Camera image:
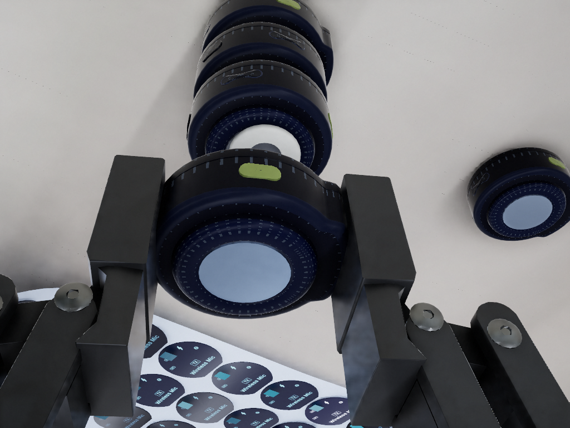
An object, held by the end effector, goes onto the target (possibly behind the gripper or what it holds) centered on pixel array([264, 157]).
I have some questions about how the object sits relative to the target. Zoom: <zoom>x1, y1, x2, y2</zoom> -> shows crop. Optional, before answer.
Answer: <zoom>50, 0, 390, 340</zoom>
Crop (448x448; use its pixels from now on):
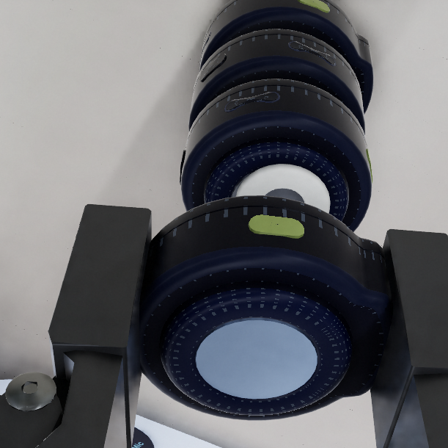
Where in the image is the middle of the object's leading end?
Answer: (264, 286)
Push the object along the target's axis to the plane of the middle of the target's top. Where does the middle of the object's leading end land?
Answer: (267, 174)
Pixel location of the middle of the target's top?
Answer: (282, 207)
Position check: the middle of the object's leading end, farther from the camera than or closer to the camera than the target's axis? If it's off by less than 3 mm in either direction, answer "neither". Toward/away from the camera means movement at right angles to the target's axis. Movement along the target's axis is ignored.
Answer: closer
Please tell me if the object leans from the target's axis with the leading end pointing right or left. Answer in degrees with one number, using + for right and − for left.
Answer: -1
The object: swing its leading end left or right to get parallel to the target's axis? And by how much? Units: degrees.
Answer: 1° right
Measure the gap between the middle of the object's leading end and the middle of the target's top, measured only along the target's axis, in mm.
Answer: 22.8
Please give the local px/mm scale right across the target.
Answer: 6.7
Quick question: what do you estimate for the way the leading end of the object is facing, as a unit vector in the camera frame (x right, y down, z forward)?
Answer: [-0.04, -0.70, 0.71]
